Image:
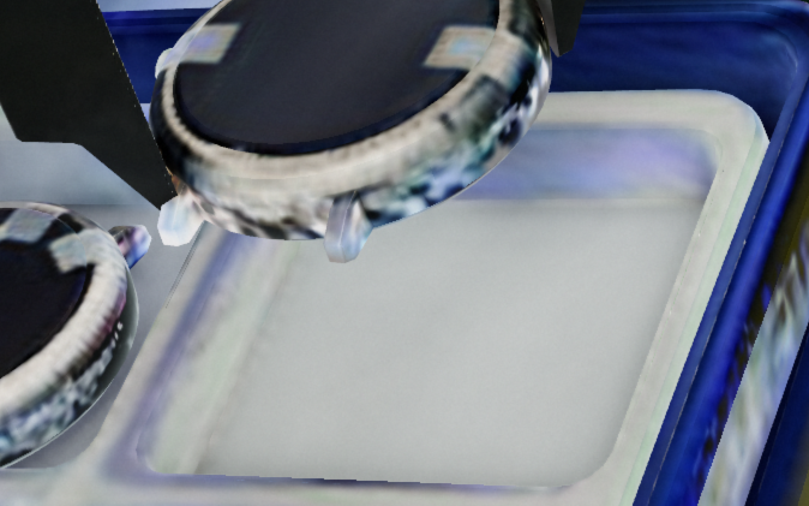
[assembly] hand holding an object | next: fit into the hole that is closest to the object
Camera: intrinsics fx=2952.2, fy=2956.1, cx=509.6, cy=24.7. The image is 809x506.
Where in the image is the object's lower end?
(366, 128)
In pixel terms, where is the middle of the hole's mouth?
(429, 295)
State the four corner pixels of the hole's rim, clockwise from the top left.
(289, 137), (731, 127), (598, 486), (109, 472)
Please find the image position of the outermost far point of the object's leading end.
(329, 33)
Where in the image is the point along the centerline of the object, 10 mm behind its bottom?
(340, 59)
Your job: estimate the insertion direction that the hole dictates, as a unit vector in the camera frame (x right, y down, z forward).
[0.27, 0.78, 0.56]
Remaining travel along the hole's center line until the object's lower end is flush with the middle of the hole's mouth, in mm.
23.7 mm
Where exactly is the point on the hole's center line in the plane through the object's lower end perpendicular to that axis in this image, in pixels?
(368, 140)
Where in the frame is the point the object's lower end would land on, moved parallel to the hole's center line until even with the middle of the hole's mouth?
(427, 281)
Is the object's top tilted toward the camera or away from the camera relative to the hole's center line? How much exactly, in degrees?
0 deg
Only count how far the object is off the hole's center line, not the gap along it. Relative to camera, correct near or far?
Near
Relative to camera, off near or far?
Far
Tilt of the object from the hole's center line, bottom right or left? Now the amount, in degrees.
1 deg left
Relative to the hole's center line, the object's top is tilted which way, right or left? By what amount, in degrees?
1 deg right
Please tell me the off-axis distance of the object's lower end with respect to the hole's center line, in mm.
2.5
